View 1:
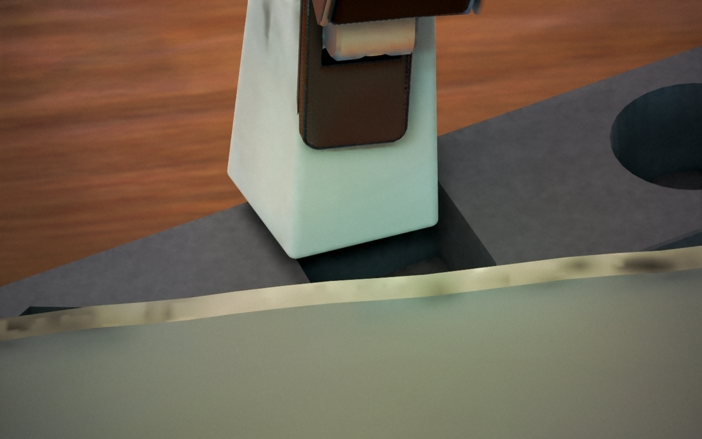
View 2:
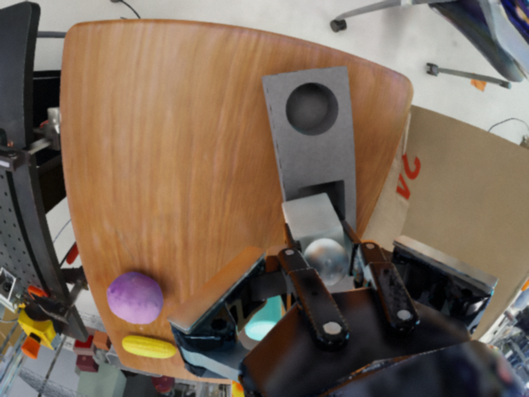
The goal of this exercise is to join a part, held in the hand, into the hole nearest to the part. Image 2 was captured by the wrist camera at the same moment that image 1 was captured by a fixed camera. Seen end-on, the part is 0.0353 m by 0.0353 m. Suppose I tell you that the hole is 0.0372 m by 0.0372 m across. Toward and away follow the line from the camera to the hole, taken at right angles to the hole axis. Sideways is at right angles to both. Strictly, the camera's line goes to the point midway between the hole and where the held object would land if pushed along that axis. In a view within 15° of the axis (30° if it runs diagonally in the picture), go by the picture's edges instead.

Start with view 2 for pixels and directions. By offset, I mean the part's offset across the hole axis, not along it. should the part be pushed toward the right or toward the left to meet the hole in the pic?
toward the right
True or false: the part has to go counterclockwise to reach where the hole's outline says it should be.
False.
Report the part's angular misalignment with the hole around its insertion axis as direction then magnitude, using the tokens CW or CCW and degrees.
CCW 3
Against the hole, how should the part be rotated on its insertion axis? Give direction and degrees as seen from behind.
Clockwise 3°
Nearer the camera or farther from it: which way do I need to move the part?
Nearer the camera.
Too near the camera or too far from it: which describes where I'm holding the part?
Too far from it.
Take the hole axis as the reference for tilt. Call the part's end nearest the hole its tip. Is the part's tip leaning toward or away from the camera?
It's leaning away from the camera.
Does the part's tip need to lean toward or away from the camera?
It needs to lean toward the camera.
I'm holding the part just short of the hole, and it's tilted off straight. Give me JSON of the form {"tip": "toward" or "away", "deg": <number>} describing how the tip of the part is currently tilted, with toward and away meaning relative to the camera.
{"tip": "away", "deg": 10}
